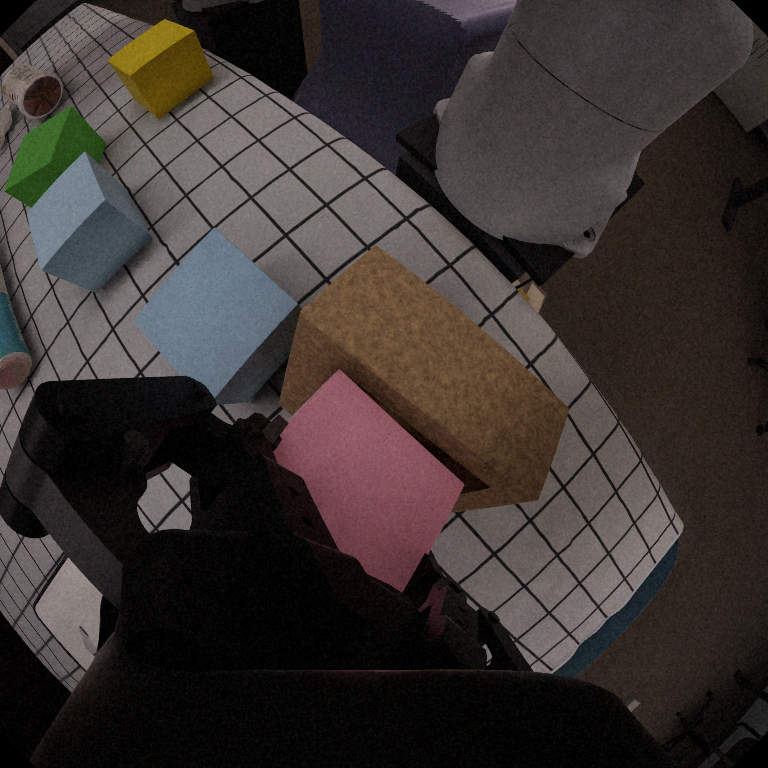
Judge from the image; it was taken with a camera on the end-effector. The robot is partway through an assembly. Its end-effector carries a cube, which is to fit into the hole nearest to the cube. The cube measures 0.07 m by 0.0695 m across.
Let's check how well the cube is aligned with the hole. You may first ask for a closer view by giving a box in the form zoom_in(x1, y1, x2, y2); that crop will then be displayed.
zoom_in(200, 250, 520, 570)
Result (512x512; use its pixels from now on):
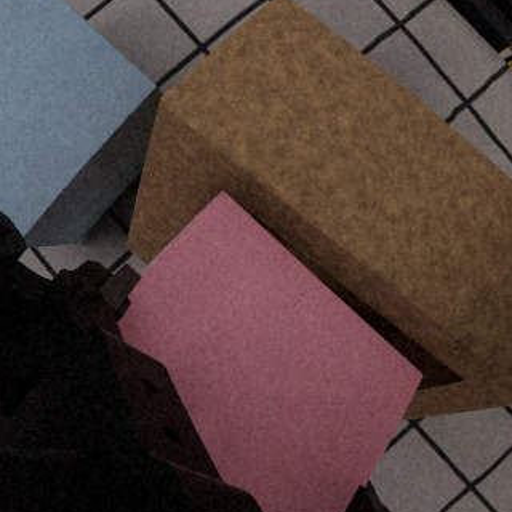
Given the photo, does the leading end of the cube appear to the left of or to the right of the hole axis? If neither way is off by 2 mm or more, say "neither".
Left
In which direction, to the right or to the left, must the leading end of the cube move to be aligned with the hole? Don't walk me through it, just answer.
Right
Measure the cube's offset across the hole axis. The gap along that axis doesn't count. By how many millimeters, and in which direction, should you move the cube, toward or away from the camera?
3.6 mm away from the camera
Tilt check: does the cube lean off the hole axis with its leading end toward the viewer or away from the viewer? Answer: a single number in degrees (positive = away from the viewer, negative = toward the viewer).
5
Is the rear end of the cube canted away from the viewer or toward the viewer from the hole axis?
Toward
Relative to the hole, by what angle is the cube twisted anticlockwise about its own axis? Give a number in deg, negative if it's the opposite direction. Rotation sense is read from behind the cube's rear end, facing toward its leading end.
-8
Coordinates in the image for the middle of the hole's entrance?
[311, 328]
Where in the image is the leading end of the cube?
[267, 315]
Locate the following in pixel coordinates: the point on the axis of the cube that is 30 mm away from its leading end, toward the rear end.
[209, 395]
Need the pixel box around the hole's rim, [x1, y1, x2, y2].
[196, 211, 465, 402]
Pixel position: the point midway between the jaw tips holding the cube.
[219, 392]
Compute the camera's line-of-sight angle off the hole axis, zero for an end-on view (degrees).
69°
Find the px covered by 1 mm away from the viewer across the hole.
1.2
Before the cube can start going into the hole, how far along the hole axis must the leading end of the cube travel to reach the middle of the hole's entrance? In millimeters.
5.8 mm
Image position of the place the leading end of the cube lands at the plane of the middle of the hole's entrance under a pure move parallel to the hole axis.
[278, 300]
